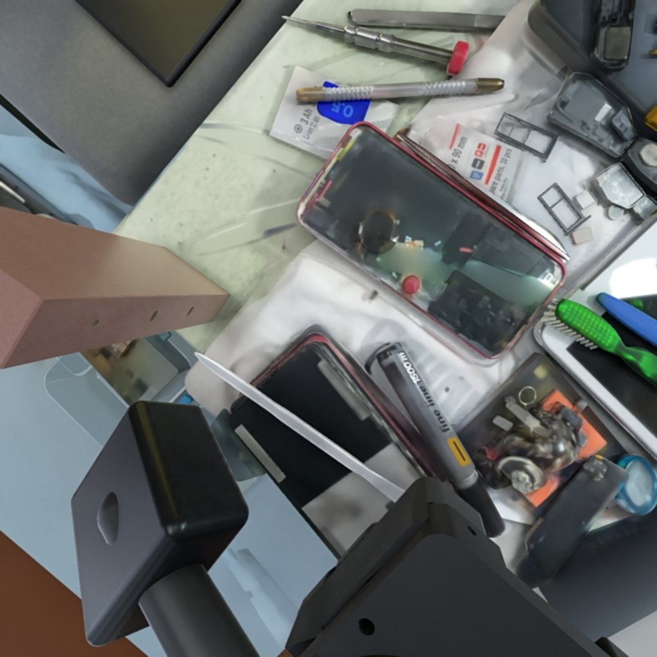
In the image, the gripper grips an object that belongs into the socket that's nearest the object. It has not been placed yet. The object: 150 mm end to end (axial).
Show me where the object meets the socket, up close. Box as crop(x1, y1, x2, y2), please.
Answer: crop(120, 270, 250, 400)
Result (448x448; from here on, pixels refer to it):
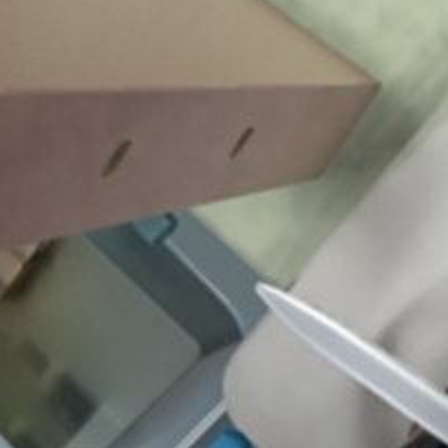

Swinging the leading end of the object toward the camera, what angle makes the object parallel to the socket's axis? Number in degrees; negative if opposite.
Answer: -5
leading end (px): [256, 284]
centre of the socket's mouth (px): [116, 158]
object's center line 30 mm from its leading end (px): [433, 409]
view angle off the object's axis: 81 degrees
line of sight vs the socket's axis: 68 degrees
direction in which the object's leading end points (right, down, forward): [-0.80, -0.59, -0.10]

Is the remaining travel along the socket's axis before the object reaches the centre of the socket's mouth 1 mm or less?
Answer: no
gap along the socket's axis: 26 mm
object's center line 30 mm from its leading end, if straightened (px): [432, 410]
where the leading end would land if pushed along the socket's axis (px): [102, 174]
